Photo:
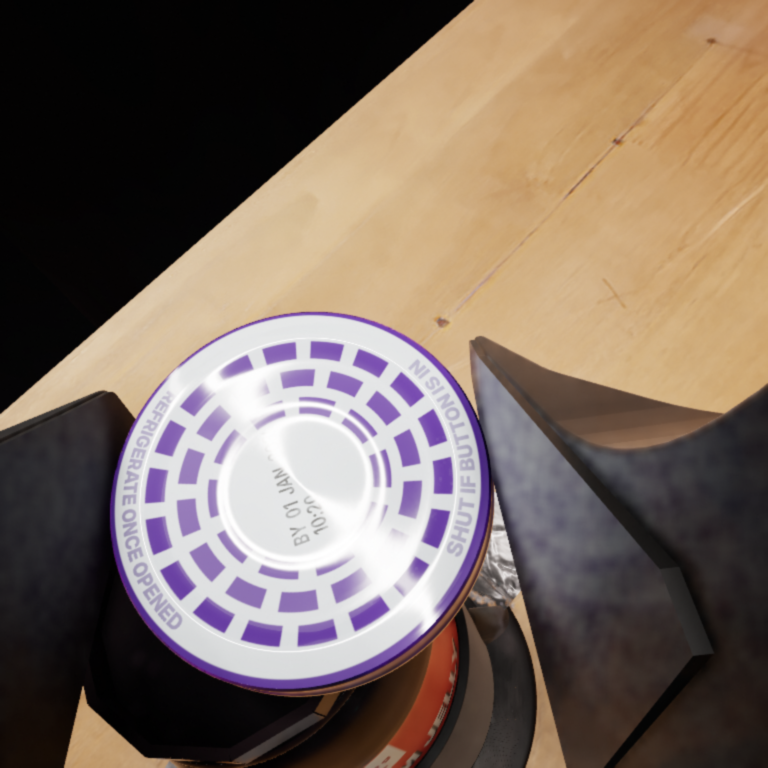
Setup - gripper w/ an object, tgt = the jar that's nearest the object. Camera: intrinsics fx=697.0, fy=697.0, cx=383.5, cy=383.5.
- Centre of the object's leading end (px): [307, 493]
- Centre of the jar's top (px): [217, 584]
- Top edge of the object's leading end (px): [312, 329]
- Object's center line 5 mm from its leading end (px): [301, 486]
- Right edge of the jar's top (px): [372, 573]
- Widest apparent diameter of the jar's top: 339 px
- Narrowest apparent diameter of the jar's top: 275 px
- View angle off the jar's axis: 30°
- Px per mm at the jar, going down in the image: 5.3
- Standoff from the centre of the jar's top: 11 mm
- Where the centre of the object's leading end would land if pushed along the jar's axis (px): [324, 514]
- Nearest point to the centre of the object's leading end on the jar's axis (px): [192, 567]
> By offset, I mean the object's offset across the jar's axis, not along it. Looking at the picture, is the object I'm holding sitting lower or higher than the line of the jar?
higher
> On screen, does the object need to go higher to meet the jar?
No
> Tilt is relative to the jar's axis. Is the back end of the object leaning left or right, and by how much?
Right, 7°
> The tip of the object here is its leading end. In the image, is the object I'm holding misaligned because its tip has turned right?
No
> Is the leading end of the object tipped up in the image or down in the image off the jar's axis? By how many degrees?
8° up
